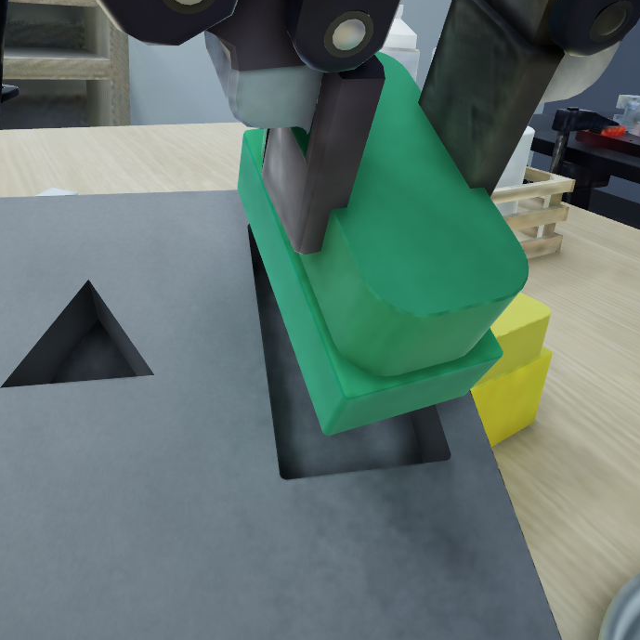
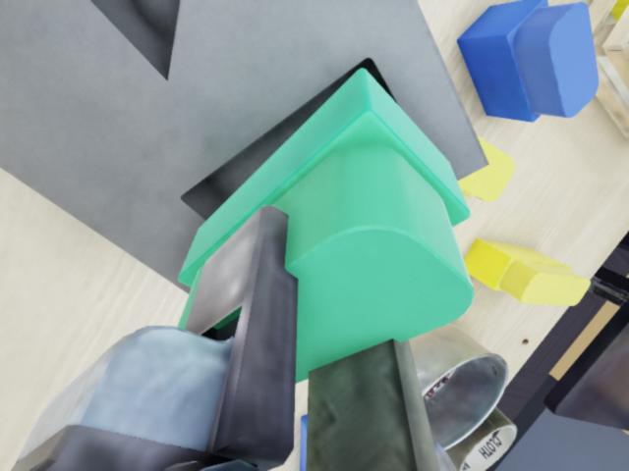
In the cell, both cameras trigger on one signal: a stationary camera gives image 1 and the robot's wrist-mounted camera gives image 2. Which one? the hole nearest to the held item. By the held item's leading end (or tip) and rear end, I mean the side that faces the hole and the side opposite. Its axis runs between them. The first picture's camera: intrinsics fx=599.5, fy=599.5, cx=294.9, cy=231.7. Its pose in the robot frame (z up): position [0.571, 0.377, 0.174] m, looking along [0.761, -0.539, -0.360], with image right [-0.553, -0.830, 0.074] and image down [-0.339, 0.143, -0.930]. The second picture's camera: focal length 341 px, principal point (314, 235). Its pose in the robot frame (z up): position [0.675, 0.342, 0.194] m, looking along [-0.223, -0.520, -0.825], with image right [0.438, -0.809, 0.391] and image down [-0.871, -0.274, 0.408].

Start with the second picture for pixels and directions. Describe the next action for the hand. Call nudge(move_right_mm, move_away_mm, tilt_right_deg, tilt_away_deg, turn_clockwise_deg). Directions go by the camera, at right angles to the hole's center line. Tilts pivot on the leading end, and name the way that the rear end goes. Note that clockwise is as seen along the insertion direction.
nudge(-2.8, 2.4, 2, -5, 10)
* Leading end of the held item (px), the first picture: (341, 280)
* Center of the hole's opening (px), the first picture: (336, 325)
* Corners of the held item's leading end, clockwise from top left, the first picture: (235, 185), (353, 167), (468, 395), (324, 437)
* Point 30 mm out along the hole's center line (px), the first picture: (359, 241)
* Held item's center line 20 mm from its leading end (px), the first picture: (362, 225)
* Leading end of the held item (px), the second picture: (310, 200)
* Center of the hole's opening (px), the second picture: (301, 182)
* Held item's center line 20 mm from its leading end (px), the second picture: (305, 258)
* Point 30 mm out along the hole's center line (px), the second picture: (296, 252)
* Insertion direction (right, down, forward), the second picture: [0.00, -0.65, 0.76]
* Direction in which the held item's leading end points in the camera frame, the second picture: [0.05, -0.70, 0.71]
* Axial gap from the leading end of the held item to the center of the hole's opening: 12.7 mm
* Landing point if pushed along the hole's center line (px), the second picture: (311, 175)
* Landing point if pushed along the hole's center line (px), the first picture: (332, 312)

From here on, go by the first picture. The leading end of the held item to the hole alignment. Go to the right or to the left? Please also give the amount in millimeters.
1.6 mm right

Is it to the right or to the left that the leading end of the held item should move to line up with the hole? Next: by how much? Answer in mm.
1.6 mm right
